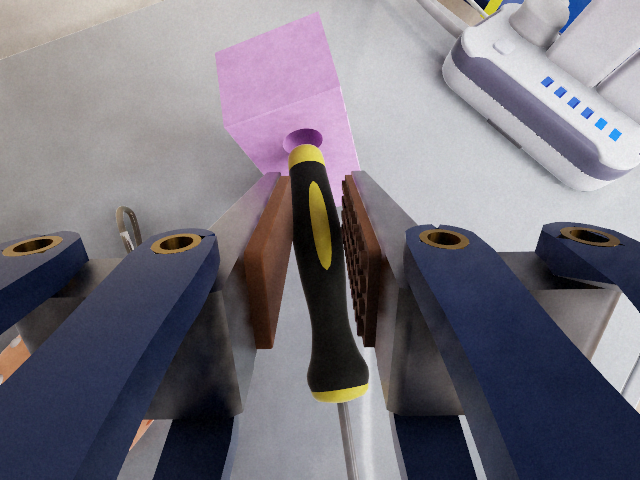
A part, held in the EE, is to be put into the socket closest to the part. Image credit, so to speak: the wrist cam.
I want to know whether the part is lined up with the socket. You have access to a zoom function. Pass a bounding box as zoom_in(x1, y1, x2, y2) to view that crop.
zoom_in(210, 90, 390, 270)
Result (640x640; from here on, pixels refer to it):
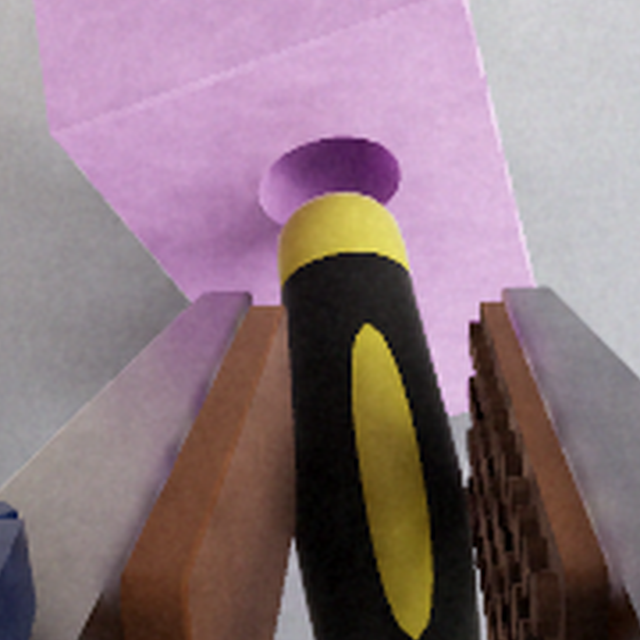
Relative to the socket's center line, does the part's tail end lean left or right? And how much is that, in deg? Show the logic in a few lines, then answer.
Leading end at [335, 216]
30 mm back along its center line: [373, 473]
If it were straight, that would be at [392, 472]
The difference has a component of 18.3 px left
At about 10.36 px/mm, that's 18.3 / 10.36 = 1.8 mm
Its tail end leans asin(1.8 / 30) = 3° that way, so its leading end points right
So: 3 degrees left
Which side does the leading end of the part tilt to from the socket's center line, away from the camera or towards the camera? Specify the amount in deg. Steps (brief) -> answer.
Leading end at [335, 216]
30 mm back along its center line: [373, 473]
If it were straight, that would be at [392, 472]
The difference has a component of 2.0 px towards the camera
At about 4.02 px/mm, that's 2.0 / 4.02 = 0.5 mm
Its tail end leans asin(0.5 / 30) = 1° that way, so its leading end points away from the camera
So: 1 degree away
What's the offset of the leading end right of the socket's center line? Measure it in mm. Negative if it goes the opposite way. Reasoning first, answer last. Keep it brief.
Leading end at [335, 216], socket at [330, 186]
Gap along the axis ≈ 3.9 mm
Pushed straight in, it lands at [328, 186]
Its miss has a component of 1.7 px left
Scale that way ≈ 9.35 px/mm
Offset = 1.7 / 9.35 = 0.2 mm
So: -0.2
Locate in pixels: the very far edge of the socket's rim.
[339, 228]
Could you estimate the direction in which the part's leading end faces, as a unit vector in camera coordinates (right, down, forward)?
[-0.14, -0.93, 0.35]
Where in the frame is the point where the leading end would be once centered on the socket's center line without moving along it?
[337, 216]
